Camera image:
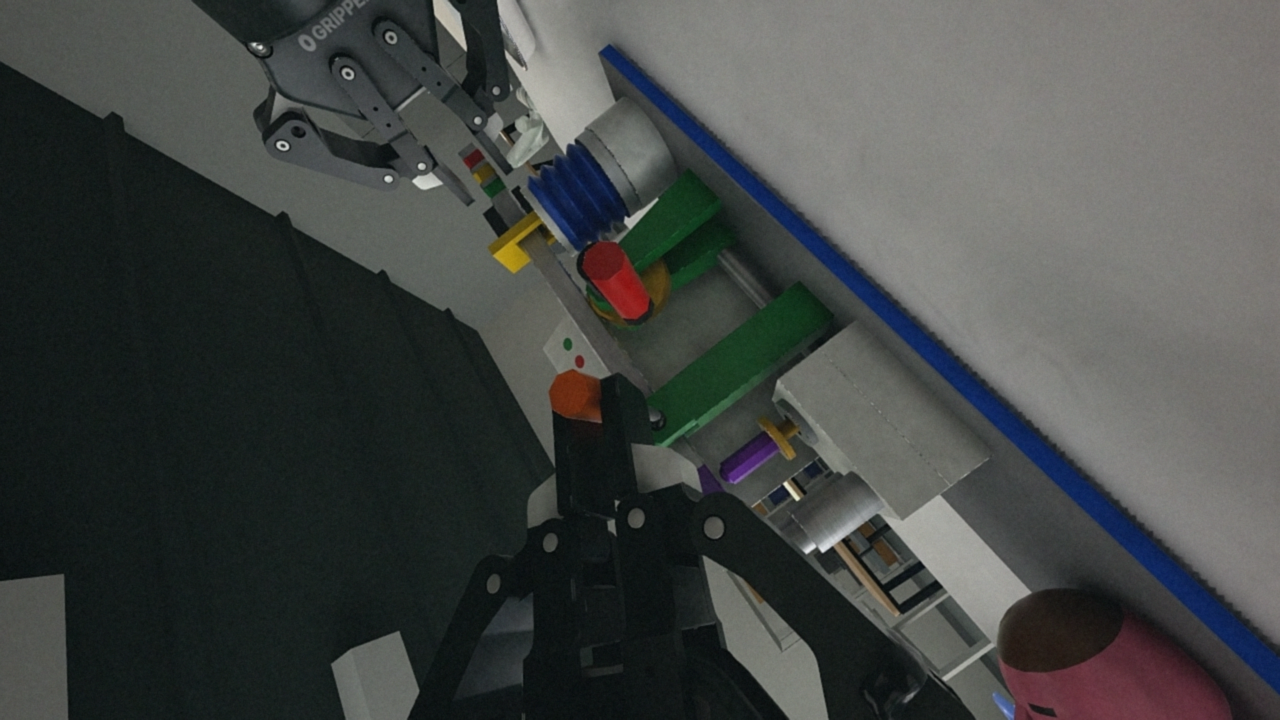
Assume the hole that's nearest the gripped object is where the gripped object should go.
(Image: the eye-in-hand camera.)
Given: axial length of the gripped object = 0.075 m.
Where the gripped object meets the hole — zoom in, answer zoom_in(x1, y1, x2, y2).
zoom_in(630, 370, 730, 470)
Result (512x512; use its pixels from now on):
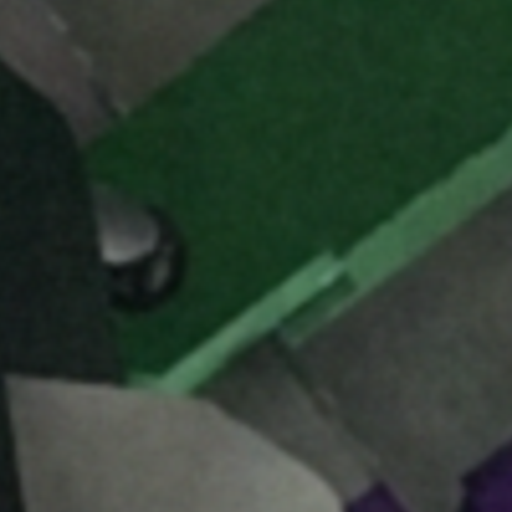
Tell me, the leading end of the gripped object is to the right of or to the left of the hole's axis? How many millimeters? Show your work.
Leading end at (142, 232), hole at (133, 258)
Gap along the axis ≈ 17.2 mm
Pushed straight in, it lands at (178, 255)
Its miss has a component of 45.5 px to the right
Scale that way ≈ 10.4 px/mm
Offset = 45.5 / 10.4 = 4.4 mm
Final answer: right, 4.4 mm
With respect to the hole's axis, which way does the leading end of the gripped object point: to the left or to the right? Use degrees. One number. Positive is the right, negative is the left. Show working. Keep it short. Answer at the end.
Leading end at (142, 232)
10 mm back along its center line: (101, 222)
If it were straight, that would be at (118, 217)
The difference has a component of 17.5 px to the left
At about 11.83 px/mm, that's 17.5 / 11.83 = 1.5 mm
Its rear end leans asin(1.5 / 10) = 9° that way, so its leading end points to the right
Final answer: 9
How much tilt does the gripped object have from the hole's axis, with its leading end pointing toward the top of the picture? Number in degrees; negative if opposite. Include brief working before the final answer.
Leading end at (142, 232)
10 mm back along its center line: (101, 222)
If it were straight, that would be at (118, 217)
The difference has a component of 4.0 px toward the bottom of the picture
At about 12.08 px/mm, that's 4.0 / 12.08 = 0.3 mm
Its rear end leans asin(0.3 / 10) = 2° that way, so its leading end points toward the top of the picture
Final answer: 2
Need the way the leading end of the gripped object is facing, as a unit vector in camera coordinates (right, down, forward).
[0.38, 0.20, 0.90]
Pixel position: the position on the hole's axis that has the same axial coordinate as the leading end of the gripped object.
(93, 235)
